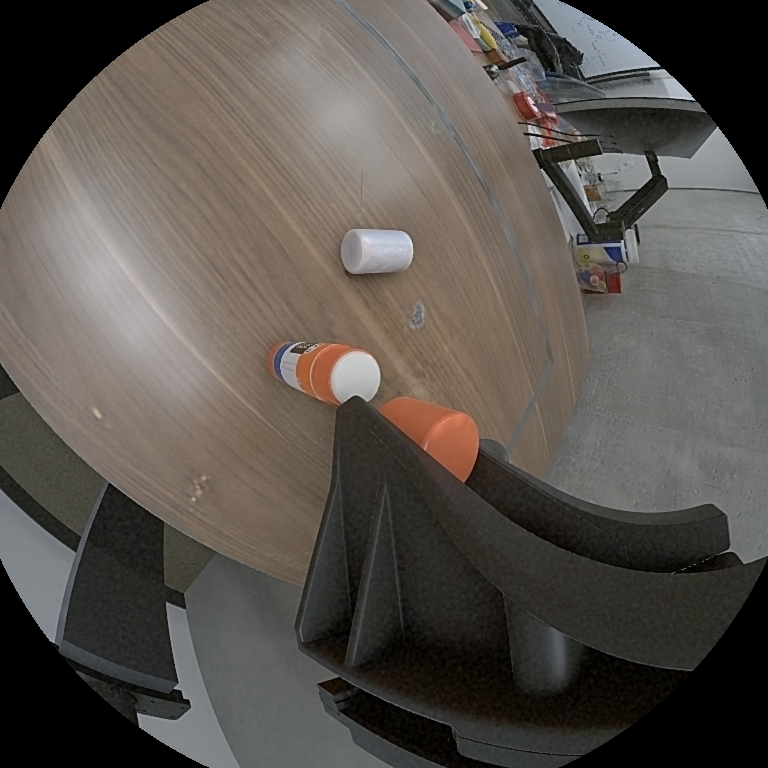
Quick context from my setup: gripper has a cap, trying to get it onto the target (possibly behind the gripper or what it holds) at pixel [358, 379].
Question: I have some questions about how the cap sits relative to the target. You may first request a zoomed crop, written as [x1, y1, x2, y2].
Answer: [290, 300, 500, 510]
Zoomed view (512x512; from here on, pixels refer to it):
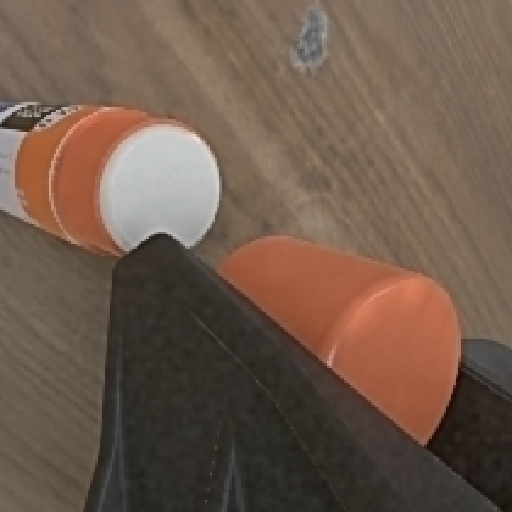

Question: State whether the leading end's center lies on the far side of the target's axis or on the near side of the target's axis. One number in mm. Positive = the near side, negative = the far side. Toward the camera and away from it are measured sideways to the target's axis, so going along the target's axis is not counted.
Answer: -5.9

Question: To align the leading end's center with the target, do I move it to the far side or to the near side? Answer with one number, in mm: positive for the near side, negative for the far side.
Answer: +5.9

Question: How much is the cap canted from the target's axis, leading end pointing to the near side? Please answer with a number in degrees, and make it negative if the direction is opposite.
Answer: 0

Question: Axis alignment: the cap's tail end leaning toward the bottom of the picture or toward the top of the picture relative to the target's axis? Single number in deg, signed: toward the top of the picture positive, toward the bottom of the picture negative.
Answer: 0

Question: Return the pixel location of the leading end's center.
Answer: (265,331)

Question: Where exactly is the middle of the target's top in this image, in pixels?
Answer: (168,194)

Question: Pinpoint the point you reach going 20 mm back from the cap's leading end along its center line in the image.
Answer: (370,377)

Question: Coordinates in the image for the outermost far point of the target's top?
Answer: (219,215)

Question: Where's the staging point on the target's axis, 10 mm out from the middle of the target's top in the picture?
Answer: (202,203)

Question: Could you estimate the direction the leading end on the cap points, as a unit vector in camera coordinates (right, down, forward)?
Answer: [-0.59, -0.15, 0.79]

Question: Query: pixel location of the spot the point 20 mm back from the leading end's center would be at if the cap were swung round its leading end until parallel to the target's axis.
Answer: (371,377)

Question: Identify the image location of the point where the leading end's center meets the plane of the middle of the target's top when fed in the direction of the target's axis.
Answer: (166,287)
